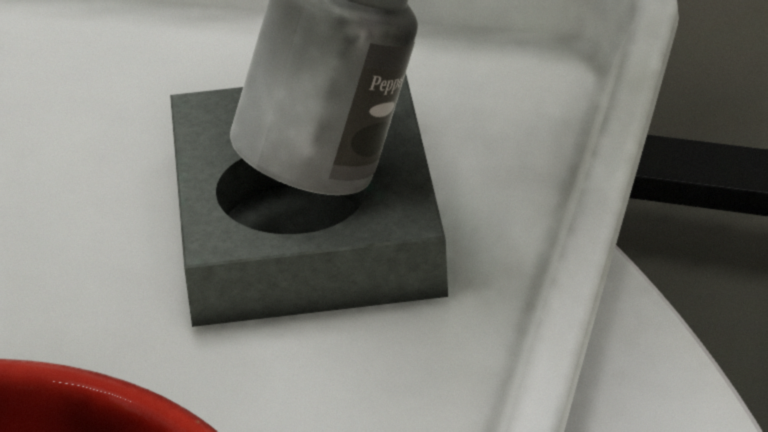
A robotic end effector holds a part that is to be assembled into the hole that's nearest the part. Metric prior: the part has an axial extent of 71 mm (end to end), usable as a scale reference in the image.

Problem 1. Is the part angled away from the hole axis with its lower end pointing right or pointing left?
left

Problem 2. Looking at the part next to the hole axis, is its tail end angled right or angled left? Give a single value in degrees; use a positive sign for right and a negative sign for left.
+22
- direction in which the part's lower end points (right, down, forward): [-0.30, 0.88, 0.38]
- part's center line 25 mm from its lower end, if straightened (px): (292, 89)
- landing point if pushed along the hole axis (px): (300, 184)
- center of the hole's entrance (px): (291, 188)
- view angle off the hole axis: 55°

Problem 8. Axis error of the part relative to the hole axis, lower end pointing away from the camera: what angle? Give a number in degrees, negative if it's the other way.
-11

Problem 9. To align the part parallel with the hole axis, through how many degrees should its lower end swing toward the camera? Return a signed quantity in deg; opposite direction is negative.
-11
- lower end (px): (298, 162)
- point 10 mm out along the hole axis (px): (288, 160)

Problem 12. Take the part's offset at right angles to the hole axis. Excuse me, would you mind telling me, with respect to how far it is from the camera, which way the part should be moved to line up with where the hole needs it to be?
Nearer the camera

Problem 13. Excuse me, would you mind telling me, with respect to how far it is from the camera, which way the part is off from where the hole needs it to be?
Too far from the camera
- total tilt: 24°
